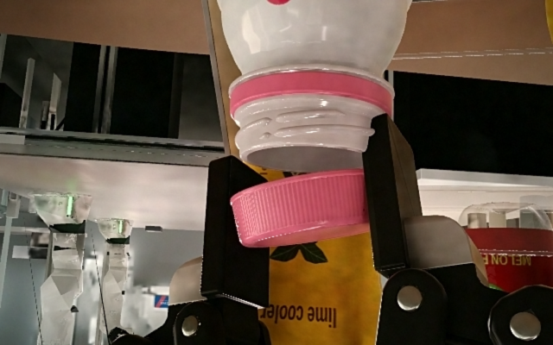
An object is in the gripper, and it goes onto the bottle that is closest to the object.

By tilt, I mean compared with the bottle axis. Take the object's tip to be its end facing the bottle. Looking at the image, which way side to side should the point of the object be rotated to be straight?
Right

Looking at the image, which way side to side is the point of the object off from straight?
Left

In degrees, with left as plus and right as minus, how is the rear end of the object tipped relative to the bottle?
-11°

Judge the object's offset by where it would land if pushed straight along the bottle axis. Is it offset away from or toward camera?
Away

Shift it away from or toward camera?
Toward
